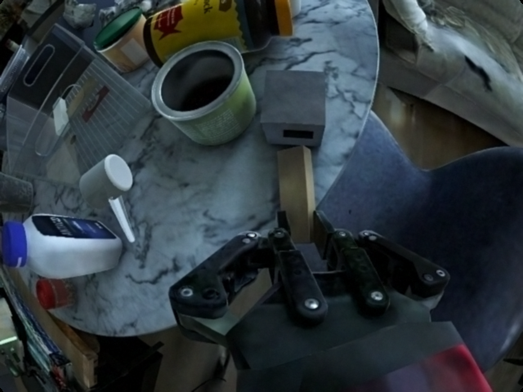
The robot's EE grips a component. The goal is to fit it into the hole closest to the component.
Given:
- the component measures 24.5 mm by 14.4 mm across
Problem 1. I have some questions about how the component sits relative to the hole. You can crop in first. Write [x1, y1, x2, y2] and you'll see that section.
[190, 90, 370, 270]
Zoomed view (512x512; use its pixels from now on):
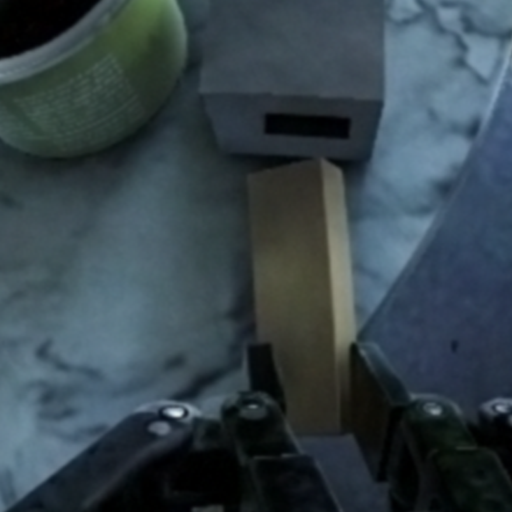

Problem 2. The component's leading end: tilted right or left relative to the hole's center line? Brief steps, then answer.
Leading end at (294, 171)
50 mm back along its center line: (306, 343)
If it were straight, that would be at (280, 342)
The difference has a component of 25.5 px right
At about 3.6 px/mm, that's 25.5 / 3.6 = 7.1 mm
Its tail end leans asin(7.1 / 50) = 8° that way, so its leading end points left
Final answer: left

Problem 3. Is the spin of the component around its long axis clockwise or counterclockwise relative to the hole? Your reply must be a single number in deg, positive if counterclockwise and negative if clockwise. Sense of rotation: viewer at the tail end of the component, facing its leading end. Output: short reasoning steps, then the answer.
Across its leading end, its midline runs from (258, 180) to (332, 162)
Matched to the hole, that would run from (252, 174) to (336, 168)
So it's rolled about 27° counterclockwise
Final answer: 27

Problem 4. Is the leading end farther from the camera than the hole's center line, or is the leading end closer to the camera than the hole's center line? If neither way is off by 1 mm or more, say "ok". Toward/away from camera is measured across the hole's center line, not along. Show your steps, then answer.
Leading end at (294, 171), hole at (305, 126)
Gap along the axis ≈ 13.6 mm
Pushed straight in, it lands at (297, 129)
Its miss has a component of 3.7 px farther from the camera
Scale that way ≈ 1.33 px/mm
Offset = 3.7 / 1.33 = 2.8 mm
Final answer: farther

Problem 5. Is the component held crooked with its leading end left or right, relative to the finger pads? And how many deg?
left, 3 degrees
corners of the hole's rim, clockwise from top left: (259, 112), (351, 117), (348, 139), (263, 134)
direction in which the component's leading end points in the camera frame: [-0.04, -0.99, 0.13]
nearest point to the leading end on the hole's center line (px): (303, 168)
